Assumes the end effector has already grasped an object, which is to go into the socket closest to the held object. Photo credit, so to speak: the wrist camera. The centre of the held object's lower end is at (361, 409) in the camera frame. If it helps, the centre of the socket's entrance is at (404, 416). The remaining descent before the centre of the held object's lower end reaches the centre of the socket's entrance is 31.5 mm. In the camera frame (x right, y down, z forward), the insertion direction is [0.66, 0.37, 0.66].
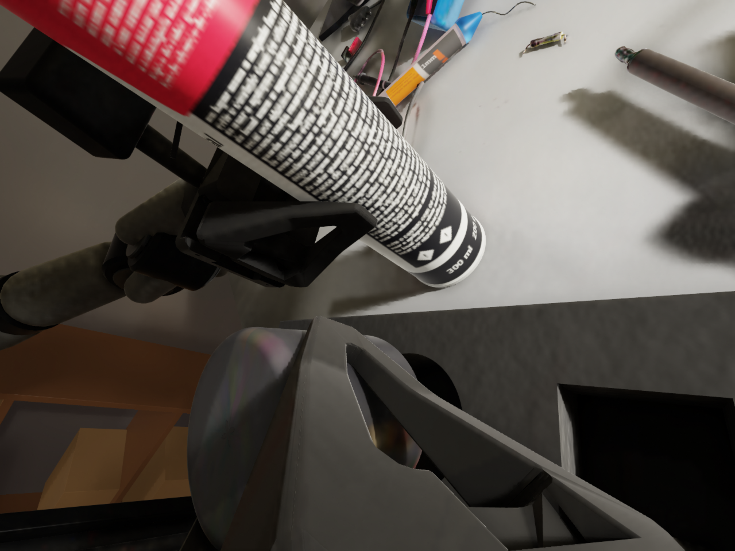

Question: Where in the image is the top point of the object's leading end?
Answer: (361, 335)
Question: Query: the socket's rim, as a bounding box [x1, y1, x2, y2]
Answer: [358, 353, 463, 492]
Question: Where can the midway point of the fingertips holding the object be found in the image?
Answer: (290, 390)
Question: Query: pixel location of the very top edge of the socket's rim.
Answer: (408, 353)
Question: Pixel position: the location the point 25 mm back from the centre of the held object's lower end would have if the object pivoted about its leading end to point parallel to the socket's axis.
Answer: (307, 402)
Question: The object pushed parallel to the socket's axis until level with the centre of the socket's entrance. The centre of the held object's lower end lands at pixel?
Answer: (409, 415)
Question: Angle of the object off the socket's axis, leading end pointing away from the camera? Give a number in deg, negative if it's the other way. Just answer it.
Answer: 2
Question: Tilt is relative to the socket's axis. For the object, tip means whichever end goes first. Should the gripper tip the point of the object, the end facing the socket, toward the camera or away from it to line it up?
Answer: Toward the camera
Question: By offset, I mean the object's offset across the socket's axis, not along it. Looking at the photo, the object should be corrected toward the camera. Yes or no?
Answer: No
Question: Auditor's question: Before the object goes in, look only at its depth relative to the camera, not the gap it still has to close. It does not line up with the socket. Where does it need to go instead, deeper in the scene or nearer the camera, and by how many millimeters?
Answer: Deeper in the scene, 2.9 mm
